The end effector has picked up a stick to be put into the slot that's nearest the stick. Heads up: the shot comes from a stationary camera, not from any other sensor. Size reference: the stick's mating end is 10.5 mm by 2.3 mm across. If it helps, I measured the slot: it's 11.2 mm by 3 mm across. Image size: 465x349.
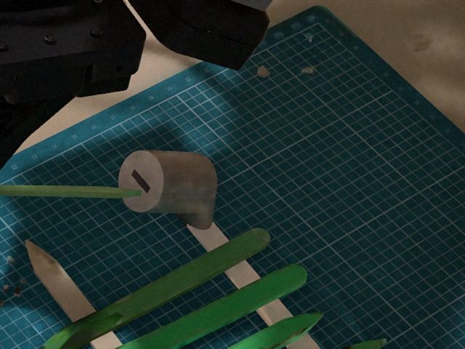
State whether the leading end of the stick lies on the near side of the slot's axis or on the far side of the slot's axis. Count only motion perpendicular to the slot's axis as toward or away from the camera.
near side
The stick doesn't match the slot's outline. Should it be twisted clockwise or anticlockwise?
clockwise
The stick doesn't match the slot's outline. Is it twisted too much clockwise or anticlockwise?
anticlockwise
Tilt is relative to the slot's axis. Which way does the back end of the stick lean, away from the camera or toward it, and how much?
Away from the camera, 11 degrees.
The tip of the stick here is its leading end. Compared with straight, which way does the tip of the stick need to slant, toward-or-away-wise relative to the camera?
Away from the camera
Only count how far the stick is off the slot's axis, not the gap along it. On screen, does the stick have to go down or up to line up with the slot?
Up
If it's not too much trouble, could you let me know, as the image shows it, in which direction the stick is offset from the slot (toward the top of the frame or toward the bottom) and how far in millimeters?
Toward the bottom of the frame, 4.4 mm
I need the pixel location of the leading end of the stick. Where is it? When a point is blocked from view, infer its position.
(140, 192)
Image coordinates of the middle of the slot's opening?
(140, 181)
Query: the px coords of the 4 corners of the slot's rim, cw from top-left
(134, 168), (150, 187), (146, 193), (130, 174)
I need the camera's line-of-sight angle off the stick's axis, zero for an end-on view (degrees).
54°
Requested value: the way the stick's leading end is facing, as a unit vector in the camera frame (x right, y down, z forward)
[0.77, 0.01, 0.63]
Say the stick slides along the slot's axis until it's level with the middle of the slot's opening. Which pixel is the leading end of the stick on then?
(144, 192)
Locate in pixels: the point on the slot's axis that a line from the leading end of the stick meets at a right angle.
(137, 181)
